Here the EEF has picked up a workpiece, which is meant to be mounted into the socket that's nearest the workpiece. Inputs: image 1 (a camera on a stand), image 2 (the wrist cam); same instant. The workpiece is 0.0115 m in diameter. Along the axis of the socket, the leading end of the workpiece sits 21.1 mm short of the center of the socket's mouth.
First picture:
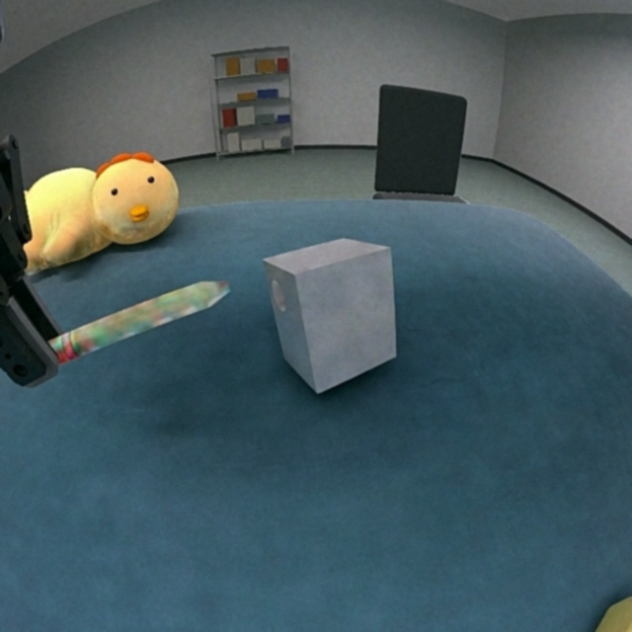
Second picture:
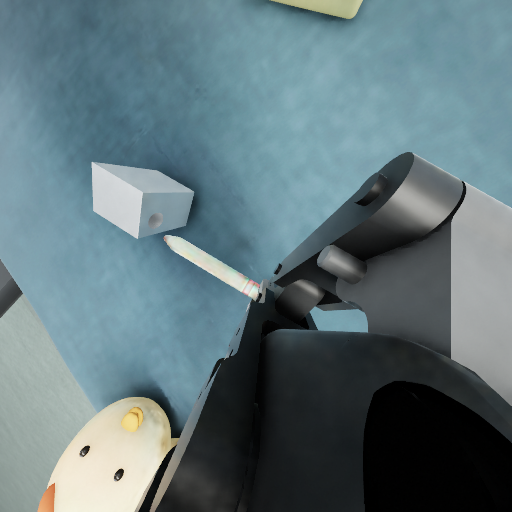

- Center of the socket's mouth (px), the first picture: (278, 295)
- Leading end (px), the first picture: (229, 286)
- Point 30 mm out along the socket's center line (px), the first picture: (216, 316)
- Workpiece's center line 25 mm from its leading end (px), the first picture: (175, 305)
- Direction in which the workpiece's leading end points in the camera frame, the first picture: [0.87, -0.33, 0.36]
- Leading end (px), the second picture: (165, 237)
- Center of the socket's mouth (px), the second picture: (156, 220)
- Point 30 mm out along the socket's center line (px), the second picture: (184, 238)
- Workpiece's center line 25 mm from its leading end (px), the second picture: (191, 253)
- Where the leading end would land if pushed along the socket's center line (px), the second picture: (144, 223)
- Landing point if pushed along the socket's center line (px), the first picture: (273, 272)
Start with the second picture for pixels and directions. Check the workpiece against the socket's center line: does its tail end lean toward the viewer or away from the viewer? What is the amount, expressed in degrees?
1 degree away
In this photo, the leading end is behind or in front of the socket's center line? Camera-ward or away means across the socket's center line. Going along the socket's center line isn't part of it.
In front
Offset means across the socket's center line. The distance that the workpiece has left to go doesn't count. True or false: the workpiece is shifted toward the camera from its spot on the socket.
True
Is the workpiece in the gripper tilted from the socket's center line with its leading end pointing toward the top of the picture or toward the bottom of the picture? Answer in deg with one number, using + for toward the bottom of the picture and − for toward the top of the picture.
+1
